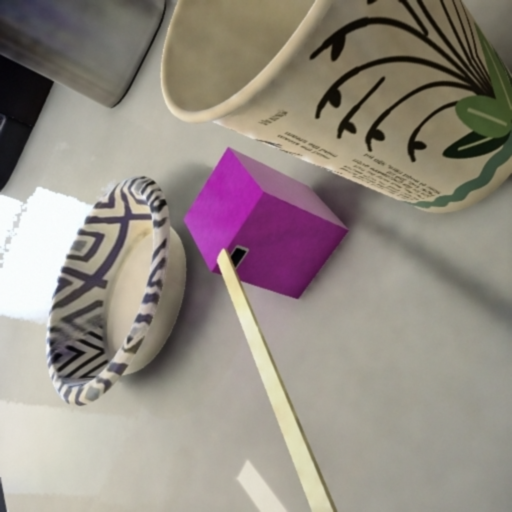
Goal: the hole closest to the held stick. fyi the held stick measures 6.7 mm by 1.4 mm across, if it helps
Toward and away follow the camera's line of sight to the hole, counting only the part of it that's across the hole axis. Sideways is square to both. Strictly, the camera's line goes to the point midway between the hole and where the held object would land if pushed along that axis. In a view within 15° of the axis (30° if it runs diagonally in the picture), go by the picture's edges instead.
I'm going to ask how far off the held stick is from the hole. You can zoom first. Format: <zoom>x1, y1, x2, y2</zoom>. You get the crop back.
<zoom>170, 200, 270, 300</zoom>
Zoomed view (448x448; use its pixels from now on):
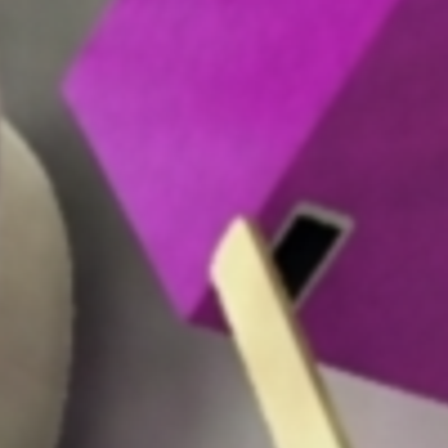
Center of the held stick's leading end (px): (230, 239)
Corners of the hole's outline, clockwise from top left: (298, 212), (344, 229), (285, 317), (239, 302)
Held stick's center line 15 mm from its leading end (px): (265, 326)
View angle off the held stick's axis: 33 degrees
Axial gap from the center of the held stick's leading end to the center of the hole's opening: 3.0 mm
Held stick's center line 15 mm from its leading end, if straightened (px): (285, 335)
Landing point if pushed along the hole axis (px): (220, 221)
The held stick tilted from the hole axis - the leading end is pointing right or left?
Right
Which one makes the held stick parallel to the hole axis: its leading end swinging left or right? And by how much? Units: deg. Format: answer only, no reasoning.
4 degrees left
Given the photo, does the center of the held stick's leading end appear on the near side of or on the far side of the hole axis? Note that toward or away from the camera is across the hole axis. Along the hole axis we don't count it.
Near side
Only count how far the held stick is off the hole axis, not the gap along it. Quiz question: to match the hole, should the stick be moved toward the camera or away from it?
Away from it
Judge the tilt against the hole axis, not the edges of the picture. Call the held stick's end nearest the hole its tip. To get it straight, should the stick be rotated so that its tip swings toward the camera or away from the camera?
Toward the camera
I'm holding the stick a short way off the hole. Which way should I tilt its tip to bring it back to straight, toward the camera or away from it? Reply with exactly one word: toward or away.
toward
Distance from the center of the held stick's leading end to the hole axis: 9.9 mm
